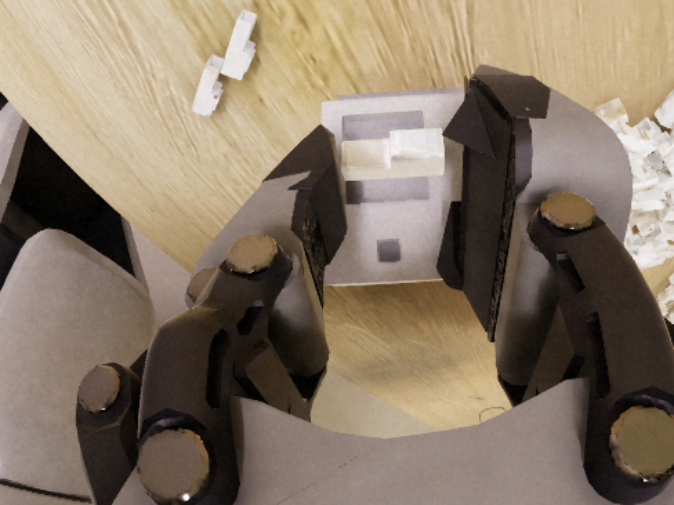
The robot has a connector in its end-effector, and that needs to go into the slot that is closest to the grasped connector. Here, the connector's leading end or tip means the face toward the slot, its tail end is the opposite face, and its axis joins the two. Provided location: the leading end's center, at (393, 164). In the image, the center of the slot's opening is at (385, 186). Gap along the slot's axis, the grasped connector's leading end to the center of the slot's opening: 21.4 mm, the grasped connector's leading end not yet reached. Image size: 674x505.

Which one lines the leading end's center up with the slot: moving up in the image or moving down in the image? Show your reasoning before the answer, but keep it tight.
Leading end at (393, 164), slot at (385, 186)
Gap along the axis ≈ 21.4 mm
Pushed straight in, it lands at (397, 183)
Its miss has a component of 2.5 px up in the image
Scale that way ≈ 3.13 px/mm
Offset = 2.5 / 3.13 = 0.8 mm
=> Down

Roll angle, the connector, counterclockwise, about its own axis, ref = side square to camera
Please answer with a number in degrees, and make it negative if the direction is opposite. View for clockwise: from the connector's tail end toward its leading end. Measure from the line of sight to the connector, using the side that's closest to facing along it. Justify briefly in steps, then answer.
Across its leading end, its midline runs from (345, 167) to (442, 161)
Square to the camera, that would run from (345, 170) to (441, 158)
So it's rolled about 4° clockwise
=> -4

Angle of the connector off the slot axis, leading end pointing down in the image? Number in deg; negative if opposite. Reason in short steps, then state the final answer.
Leading end at (393, 164)
10 mm back along its center line: (391, 142)
If it were straight, that would be at (391, 152)
The difference has a component of 11.3 px up in the image
At about 3.89 px/mm, that's 11.3 / 3.89 = 2.9 mm
Its tail end leans asin(2.9 / 10) = 17° that way, so its leading end points down in the image
=> +17

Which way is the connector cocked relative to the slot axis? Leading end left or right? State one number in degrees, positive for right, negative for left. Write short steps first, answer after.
Leading end at (393, 164)
10 mm back along its center line: (391, 142)
If it were straight, that would be at (391, 152)
The difference has a component of 0.8 px left
At about 4.11 px/mm, that's 0.8 / 4.11 = 0.2 mm
Its tail end leans asin(0.2 / 10) = 1° that way, so its leading end points right
=> +1

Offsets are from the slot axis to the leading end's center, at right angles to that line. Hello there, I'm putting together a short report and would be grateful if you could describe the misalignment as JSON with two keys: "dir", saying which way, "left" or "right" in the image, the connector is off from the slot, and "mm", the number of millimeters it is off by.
{"dir": "right", "mm": 3.7}

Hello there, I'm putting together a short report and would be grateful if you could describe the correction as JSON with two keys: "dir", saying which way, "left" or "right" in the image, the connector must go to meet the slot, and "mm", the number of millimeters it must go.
{"dir": "left", "mm": 3.7}
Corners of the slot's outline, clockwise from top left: (342, 173), (427, 168), (429, 199), (343, 204)
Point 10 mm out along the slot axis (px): (382, 178)
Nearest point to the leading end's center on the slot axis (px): (379, 167)
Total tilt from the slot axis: 17 degrees
